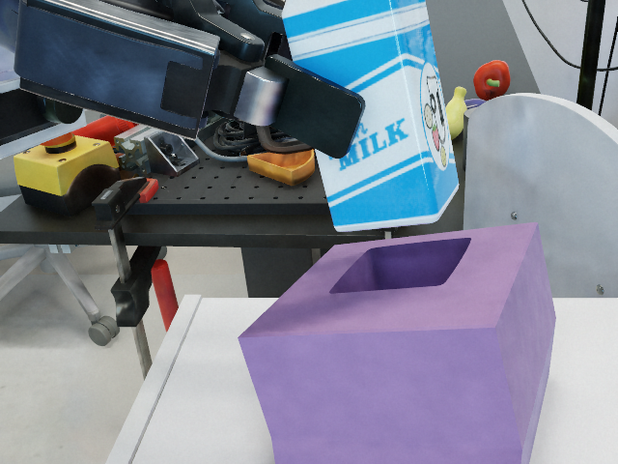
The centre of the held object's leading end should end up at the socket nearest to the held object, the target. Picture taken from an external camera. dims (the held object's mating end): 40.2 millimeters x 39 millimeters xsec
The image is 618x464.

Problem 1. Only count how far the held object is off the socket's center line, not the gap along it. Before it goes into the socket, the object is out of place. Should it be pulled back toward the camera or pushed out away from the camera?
Pulled back
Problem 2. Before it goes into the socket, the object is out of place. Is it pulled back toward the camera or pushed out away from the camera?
Pushed out
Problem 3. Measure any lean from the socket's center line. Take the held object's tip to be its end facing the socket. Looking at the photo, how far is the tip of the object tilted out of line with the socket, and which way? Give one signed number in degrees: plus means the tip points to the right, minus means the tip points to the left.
-2°
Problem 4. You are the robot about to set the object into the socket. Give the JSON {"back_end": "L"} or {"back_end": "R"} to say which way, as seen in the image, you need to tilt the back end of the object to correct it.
{"back_end": "L"}
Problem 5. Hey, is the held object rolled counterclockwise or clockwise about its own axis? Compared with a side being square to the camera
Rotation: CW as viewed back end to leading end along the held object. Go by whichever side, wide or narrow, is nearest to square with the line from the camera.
clockwise
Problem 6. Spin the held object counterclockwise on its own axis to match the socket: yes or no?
no
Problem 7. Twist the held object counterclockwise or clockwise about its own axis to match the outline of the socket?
clockwise
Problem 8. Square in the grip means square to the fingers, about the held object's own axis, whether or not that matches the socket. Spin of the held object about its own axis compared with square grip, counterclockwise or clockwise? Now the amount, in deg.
clockwise, 1°
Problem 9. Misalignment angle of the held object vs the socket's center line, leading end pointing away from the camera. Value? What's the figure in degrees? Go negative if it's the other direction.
1
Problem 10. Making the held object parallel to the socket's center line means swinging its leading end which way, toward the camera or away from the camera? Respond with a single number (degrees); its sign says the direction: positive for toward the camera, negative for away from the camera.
1
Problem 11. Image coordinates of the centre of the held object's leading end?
[399, 210]
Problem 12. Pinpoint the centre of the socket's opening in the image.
[402, 264]
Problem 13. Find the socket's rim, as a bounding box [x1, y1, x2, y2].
[325, 236, 475, 294]
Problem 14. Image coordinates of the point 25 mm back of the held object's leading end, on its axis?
[385, 146]
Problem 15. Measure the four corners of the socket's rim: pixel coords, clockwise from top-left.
[368, 247], [475, 236], [445, 285], [325, 294]
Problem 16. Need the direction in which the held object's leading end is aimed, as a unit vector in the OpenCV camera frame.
[0.24, 0.93, 0.29]
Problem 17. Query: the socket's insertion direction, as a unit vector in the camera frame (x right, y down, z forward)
[0.27, 0.93, 0.26]
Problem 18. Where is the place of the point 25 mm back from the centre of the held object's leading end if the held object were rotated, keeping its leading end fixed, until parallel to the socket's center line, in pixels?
[383, 146]
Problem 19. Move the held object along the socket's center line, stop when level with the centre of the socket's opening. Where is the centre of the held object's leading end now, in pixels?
[411, 257]
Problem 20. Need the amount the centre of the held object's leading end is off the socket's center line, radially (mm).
6 mm
